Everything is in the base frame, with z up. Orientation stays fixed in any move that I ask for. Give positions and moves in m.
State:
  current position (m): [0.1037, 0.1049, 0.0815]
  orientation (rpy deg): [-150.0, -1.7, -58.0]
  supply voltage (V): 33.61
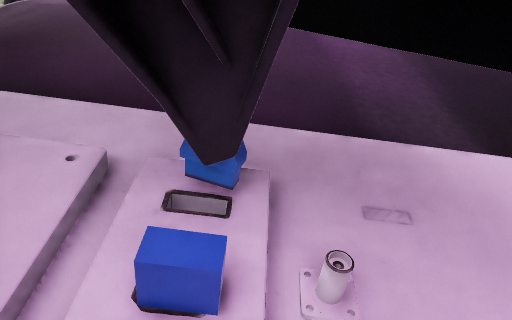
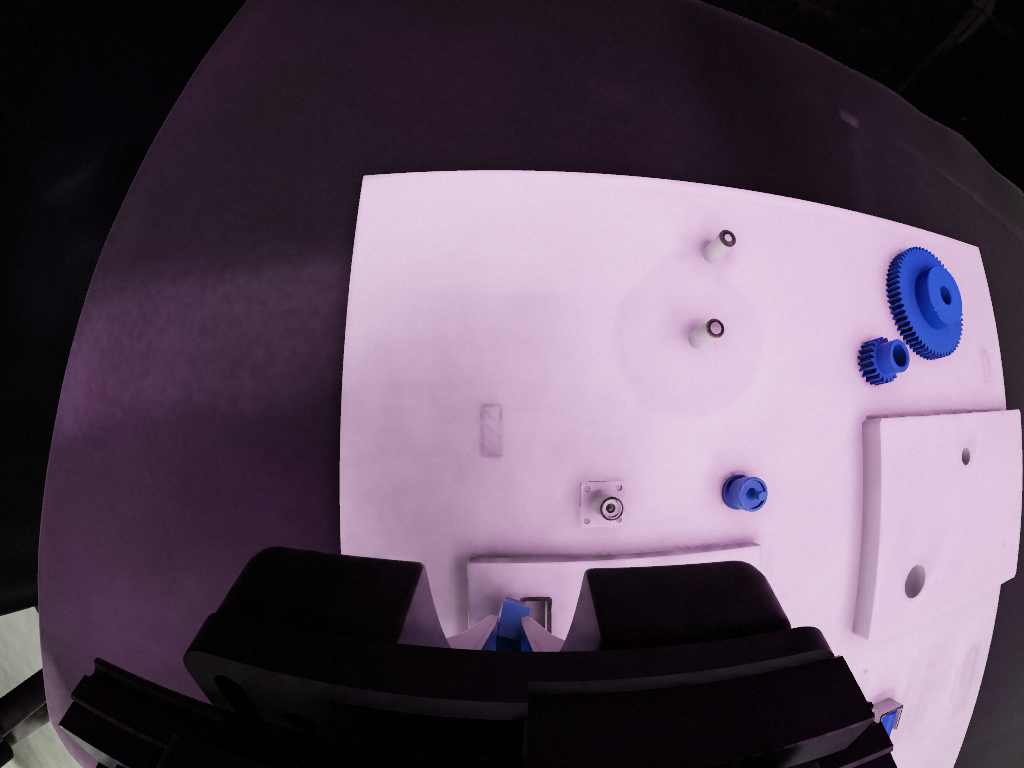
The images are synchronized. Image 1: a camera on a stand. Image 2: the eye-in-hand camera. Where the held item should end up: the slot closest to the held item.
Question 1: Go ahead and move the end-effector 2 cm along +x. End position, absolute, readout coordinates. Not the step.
[0.1237, 0.1049, 0.0815]
